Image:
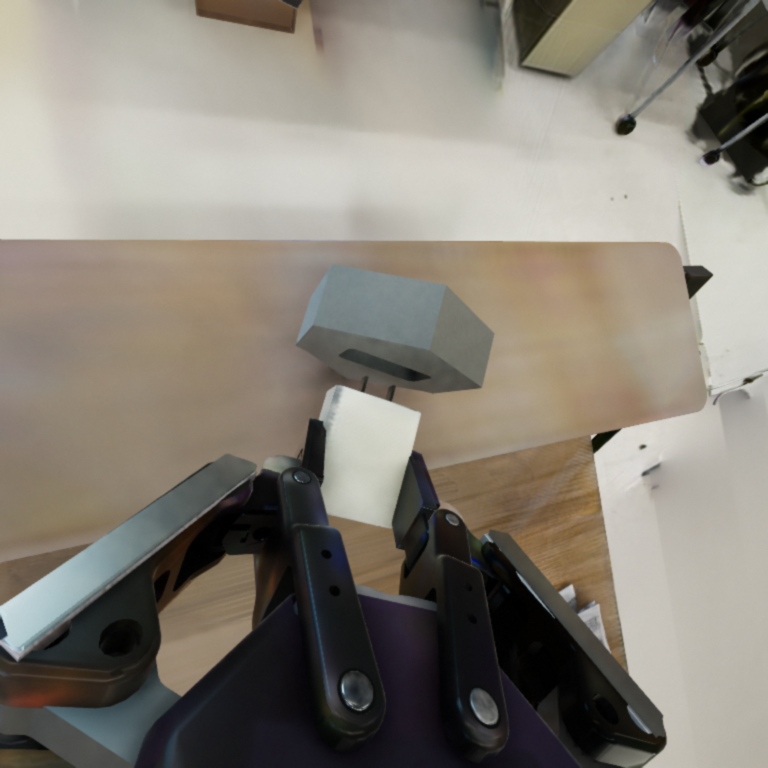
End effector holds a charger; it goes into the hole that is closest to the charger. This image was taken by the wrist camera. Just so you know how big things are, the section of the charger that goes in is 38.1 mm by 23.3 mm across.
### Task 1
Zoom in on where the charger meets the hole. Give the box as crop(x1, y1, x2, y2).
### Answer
crop(280, 280, 540, 540)
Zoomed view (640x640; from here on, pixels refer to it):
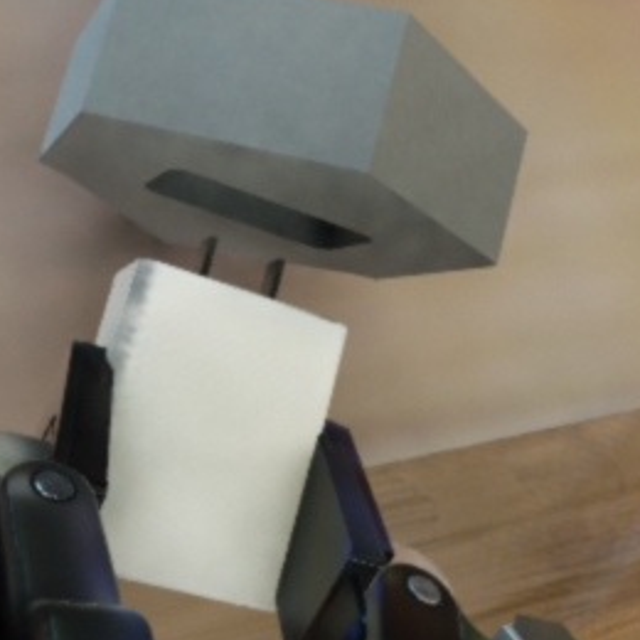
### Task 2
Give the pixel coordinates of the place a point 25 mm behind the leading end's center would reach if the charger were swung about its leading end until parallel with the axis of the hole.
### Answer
(205,389)
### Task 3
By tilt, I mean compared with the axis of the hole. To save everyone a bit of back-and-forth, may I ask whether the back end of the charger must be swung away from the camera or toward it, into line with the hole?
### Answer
Away
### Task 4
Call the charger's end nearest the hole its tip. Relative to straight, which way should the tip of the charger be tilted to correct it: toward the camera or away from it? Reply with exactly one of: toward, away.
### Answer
toward
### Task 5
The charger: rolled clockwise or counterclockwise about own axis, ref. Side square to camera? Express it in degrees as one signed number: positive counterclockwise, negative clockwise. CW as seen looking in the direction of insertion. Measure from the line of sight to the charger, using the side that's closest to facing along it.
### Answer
-16
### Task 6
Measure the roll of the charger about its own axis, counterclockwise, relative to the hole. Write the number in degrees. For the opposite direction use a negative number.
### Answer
2
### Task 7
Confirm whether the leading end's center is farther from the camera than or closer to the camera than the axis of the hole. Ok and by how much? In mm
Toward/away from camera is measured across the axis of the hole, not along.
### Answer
3.6 mm closer
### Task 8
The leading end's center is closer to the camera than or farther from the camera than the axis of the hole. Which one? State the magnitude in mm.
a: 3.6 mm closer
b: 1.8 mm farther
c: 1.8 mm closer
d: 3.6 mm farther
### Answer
a
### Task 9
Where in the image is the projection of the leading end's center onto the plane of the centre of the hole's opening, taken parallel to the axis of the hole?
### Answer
(255,208)
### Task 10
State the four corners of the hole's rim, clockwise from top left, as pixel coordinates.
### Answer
(138,187), (174,166), (380,240), (322,251)
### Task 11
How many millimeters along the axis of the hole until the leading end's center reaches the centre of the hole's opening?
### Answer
7.8 mm
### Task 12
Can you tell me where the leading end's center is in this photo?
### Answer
(243,250)
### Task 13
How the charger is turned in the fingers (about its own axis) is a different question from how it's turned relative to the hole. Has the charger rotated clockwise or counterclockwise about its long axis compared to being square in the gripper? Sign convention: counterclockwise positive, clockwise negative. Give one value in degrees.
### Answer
-1
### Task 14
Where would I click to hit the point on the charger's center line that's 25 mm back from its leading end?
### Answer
(206,389)
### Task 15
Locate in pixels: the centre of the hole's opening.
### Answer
(256,212)
